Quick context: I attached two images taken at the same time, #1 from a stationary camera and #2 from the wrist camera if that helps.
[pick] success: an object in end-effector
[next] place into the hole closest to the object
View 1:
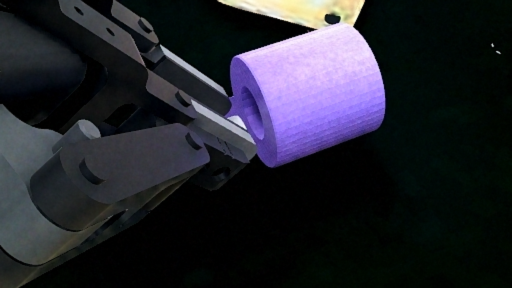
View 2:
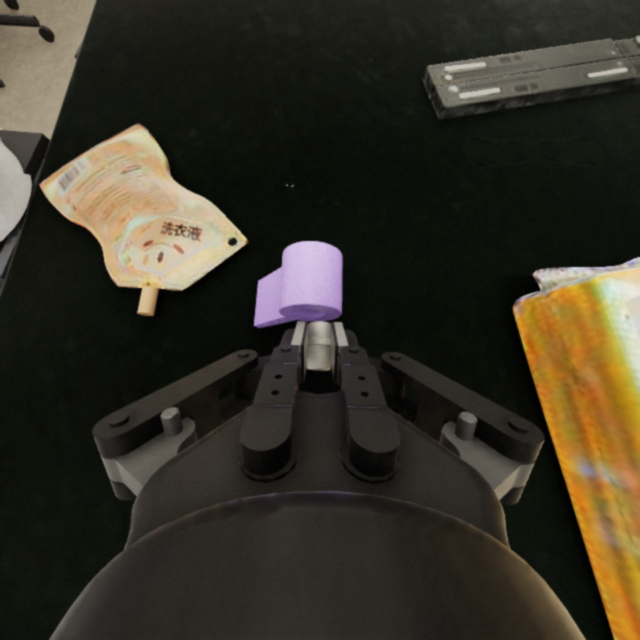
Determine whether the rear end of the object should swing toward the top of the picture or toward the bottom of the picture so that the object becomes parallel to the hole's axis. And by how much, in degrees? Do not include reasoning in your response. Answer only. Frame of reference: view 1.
Down, 1°
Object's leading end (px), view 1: (244, 135)
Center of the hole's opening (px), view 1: (252, 113)
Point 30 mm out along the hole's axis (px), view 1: (171, 140)
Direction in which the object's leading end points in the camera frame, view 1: [0.91, -0.32, 0.25]
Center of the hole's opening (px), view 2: (310, 313)
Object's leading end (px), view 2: (320, 323)
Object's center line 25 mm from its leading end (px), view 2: (318, 361)
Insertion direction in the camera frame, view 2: [0.03, -0.97, 0.25]
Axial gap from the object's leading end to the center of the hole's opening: 6.2 mm
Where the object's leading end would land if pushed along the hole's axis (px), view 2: (320, 314)
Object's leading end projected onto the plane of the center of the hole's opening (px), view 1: (260, 129)
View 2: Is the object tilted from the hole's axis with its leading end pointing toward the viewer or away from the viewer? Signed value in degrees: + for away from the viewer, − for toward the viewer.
1
